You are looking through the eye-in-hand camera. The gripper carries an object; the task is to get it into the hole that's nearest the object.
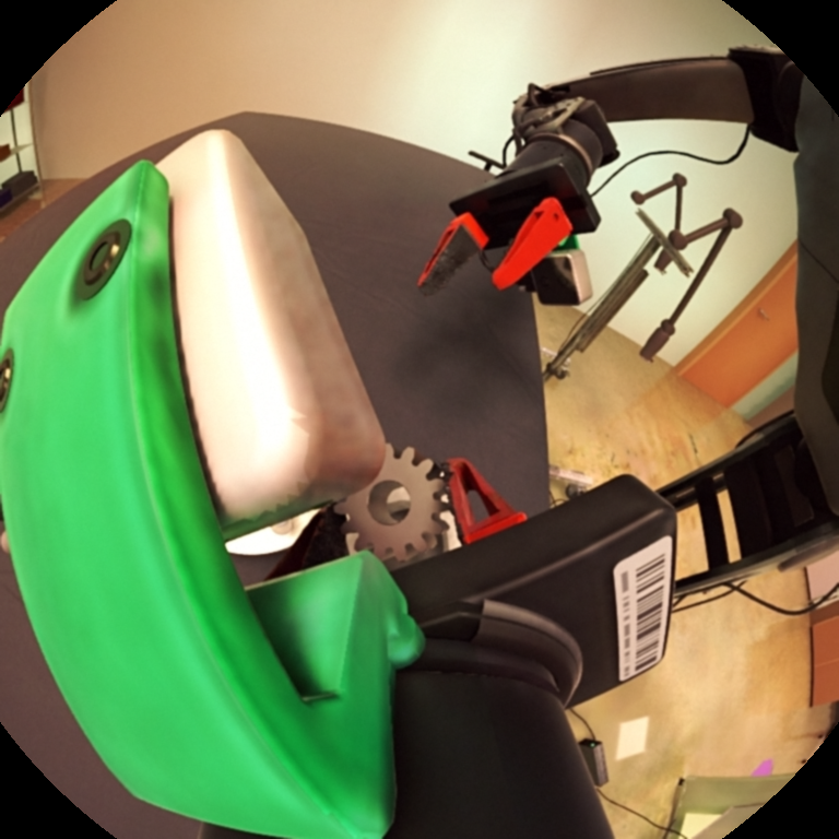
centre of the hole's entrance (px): (402, 545)
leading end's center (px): (404, 504)
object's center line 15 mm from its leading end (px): (395, 503)
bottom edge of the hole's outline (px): (402, 586)
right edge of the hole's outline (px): (443, 545)
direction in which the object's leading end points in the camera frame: [0.18, 0.26, 0.95]
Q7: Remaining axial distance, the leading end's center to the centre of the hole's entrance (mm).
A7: Can't tell exactly from nearly end-on: probably 39 to 59 mm. A side view would settle it.
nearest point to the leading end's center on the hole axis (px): (376, 542)
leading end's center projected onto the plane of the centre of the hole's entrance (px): (424, 515)
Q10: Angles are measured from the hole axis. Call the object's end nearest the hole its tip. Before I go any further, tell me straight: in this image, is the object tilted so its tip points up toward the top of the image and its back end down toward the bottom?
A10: Yes
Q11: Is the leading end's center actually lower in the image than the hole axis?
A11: no
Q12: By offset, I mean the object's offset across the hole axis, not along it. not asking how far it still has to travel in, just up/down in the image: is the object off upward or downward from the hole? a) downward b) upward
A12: b
